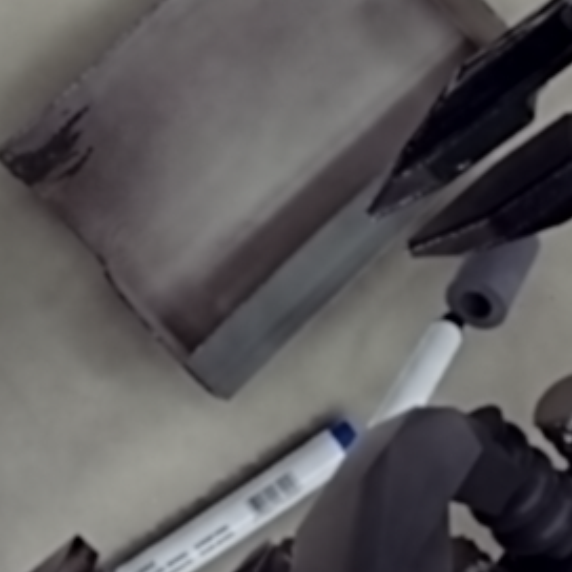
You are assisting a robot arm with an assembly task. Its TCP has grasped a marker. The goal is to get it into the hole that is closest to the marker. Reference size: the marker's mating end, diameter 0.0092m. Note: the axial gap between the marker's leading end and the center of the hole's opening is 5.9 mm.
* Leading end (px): [453, 320]
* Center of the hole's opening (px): [475, 305]
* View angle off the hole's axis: 46.7°
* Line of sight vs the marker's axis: 48.3°
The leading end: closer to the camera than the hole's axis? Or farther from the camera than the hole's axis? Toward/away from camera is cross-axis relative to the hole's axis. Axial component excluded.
Farther
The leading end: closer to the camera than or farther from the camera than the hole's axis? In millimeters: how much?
Farther, 3.9 mm
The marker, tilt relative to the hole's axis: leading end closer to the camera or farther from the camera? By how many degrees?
Farther, 0.2°
